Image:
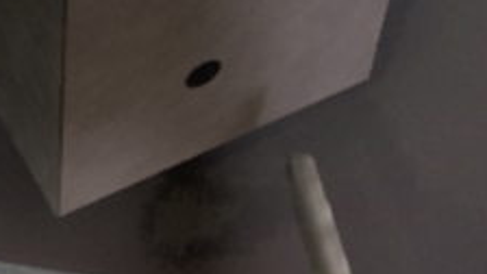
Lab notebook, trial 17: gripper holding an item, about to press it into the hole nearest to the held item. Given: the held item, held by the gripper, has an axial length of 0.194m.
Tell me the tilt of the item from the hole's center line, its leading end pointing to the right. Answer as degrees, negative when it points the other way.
+12

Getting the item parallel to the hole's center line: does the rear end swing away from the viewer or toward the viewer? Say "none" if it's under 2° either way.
away

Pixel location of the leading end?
(296, 160)

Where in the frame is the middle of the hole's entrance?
(203, 74)

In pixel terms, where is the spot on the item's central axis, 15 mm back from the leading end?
(321, 240)

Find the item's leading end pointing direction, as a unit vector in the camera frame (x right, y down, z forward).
[-0.18, -0.51, 0.84]

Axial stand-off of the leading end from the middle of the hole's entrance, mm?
18.2 mm

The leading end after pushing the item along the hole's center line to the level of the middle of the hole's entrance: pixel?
(229, 59)

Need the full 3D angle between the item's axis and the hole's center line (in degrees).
27°
